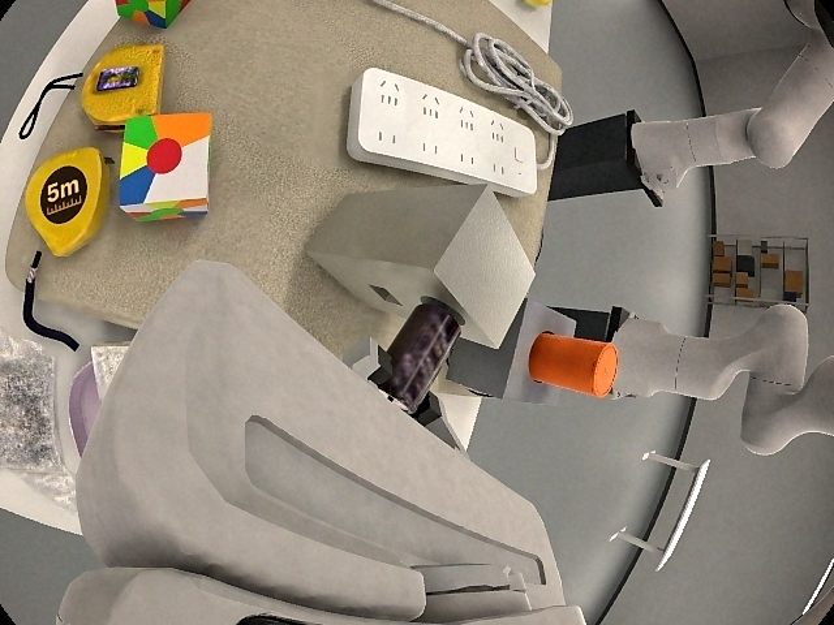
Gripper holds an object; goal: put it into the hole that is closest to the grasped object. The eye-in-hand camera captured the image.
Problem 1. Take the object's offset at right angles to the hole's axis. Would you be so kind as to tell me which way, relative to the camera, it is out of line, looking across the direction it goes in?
Toward the camera
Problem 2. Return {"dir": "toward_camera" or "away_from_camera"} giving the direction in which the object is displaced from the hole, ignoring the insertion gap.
{"dir": "toward_camera"}
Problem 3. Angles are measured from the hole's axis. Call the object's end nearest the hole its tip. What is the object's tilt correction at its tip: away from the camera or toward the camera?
The tip needs 11° toward the camera.
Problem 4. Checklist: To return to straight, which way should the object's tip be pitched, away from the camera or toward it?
The tip should be pitched 11° toward the camera.
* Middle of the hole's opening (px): x=442, y=311
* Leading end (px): x=438, y=319
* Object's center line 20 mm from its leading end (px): x=420, y=350
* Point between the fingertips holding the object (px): x=395, y=375
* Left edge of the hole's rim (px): x=420, y=297
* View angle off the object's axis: 64°
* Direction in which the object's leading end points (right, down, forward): [0.50, -0.76, 0.42]
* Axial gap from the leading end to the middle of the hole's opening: 8 mm
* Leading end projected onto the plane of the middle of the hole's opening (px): x=446, y=307
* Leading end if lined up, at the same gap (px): x=435, y=322
